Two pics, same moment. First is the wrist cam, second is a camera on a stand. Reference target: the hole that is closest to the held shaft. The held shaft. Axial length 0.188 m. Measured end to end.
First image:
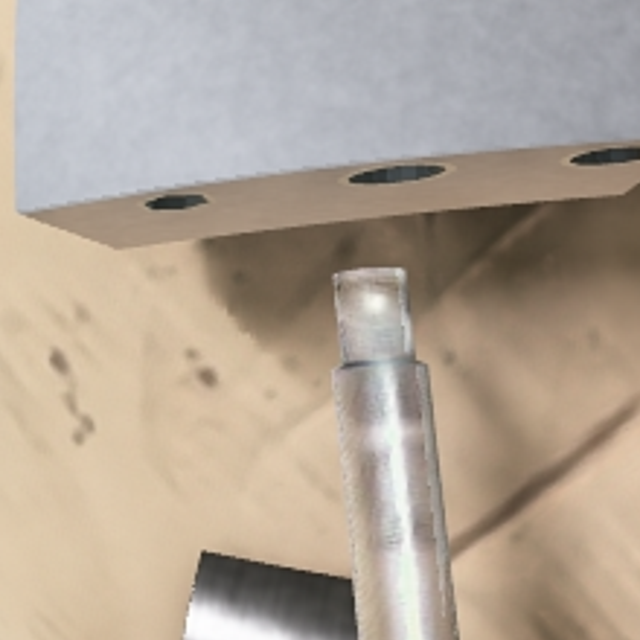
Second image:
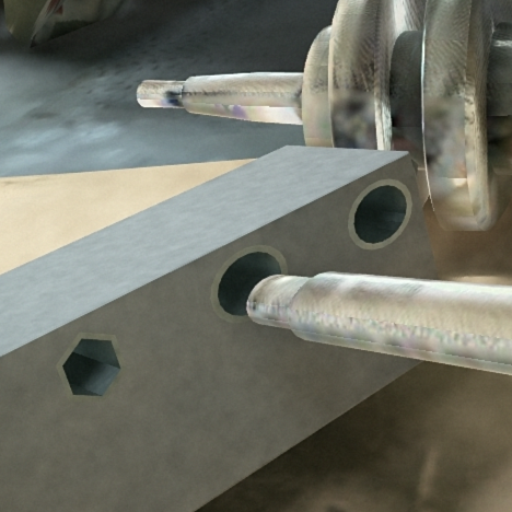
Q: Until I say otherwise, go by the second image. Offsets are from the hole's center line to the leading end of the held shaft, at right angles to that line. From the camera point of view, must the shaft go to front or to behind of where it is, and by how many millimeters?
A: To behind, 6.4 mm

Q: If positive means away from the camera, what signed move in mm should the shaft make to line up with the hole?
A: +6.4 mm

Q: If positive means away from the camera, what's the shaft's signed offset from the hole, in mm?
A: -6.4 mm

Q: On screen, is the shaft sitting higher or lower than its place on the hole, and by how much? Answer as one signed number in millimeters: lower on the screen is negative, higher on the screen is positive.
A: -2.2 mm

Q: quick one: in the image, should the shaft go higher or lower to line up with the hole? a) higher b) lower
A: a

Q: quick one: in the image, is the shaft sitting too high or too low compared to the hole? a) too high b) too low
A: b

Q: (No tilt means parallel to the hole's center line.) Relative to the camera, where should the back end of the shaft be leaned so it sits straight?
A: Away from the camera

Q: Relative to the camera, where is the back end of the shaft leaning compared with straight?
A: Toward the camera

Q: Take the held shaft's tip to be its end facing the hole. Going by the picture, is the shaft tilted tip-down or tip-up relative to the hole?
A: tip-down

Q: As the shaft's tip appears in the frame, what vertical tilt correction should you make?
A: Tip tilted up
